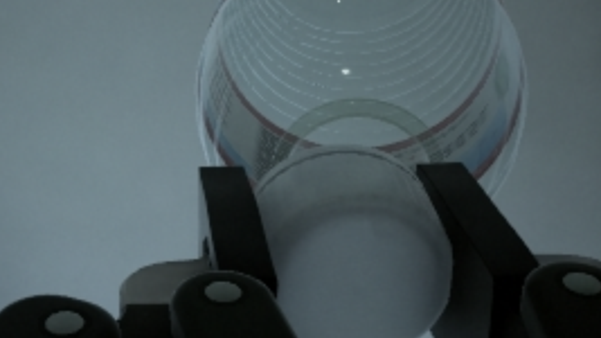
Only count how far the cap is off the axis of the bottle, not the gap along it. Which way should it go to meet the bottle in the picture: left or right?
Right

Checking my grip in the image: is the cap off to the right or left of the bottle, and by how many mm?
Left, 3.5 mm

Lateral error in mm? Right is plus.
-3.5 mm

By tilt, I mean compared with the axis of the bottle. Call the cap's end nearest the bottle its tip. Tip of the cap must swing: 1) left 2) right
2

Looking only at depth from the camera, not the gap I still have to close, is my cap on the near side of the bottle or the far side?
It's on the near side.

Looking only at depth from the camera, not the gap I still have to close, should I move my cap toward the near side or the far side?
Toward the far side.

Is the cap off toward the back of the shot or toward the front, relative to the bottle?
Toward the front
